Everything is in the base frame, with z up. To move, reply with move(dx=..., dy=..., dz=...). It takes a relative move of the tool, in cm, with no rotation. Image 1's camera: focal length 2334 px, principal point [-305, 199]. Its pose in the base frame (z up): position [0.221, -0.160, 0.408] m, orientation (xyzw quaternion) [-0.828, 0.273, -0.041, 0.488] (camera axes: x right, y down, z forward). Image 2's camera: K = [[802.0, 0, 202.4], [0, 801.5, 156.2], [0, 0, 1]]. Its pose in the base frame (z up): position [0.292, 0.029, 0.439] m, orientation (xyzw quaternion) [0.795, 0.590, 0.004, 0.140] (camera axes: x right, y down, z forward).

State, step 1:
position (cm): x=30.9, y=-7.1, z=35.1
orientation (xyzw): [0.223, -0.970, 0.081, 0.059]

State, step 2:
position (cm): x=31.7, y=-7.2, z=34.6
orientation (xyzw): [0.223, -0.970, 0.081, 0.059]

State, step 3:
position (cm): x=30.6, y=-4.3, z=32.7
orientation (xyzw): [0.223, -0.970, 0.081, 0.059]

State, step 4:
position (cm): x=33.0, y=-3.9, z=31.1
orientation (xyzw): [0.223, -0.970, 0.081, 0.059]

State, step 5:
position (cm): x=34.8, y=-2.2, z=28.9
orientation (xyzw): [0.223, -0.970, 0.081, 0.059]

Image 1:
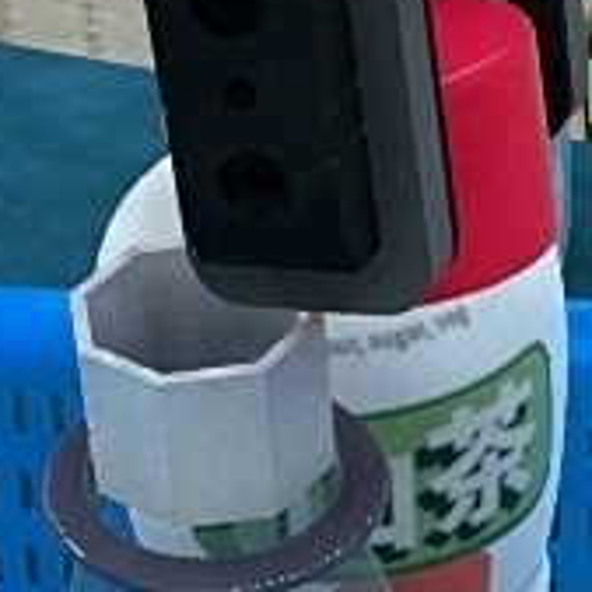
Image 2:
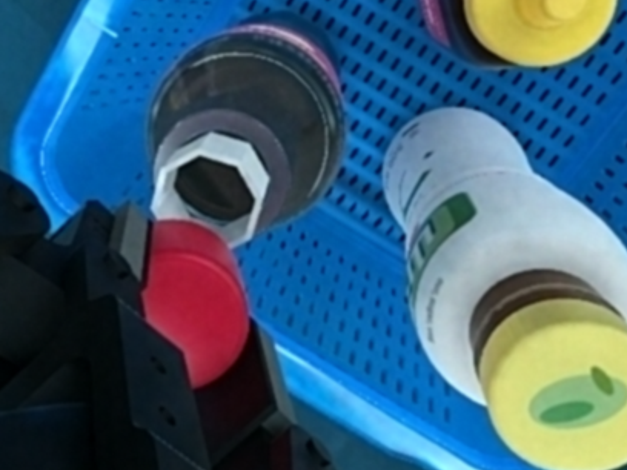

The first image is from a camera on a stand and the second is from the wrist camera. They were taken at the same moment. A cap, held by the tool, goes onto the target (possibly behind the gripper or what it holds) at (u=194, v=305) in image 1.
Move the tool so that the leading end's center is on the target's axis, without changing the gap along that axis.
move(dx=-1.4, dy=1.2, dz=0.0)
